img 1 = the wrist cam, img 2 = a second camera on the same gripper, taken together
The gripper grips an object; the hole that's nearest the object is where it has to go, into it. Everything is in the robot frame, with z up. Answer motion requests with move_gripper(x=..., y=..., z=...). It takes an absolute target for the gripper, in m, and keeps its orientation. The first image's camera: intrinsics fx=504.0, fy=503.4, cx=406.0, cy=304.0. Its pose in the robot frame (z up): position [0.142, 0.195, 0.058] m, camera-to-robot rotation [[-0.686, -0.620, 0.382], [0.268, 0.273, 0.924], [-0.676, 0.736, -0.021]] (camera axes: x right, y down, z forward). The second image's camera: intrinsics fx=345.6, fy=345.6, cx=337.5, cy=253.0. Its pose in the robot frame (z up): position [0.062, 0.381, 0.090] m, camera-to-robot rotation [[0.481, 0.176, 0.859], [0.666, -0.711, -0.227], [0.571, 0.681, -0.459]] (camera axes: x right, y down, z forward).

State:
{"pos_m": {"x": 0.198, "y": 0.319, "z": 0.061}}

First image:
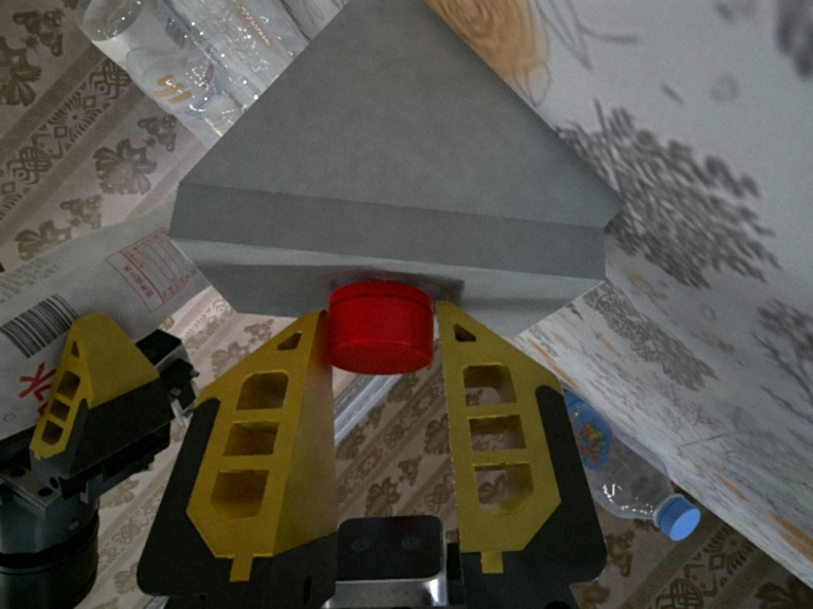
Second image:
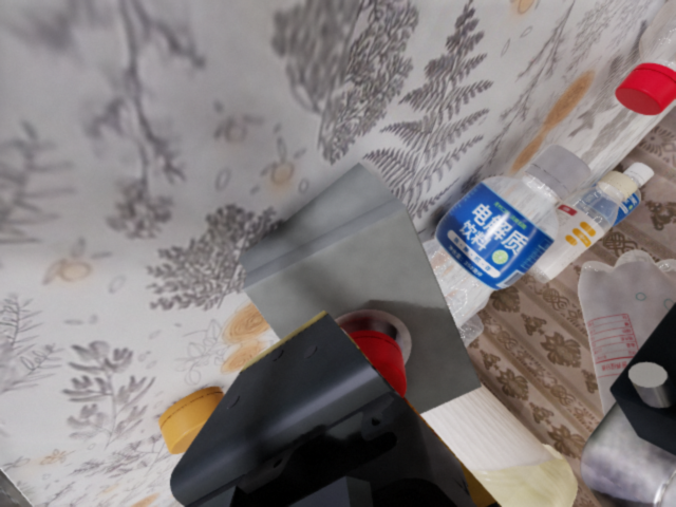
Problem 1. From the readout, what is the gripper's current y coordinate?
0.319
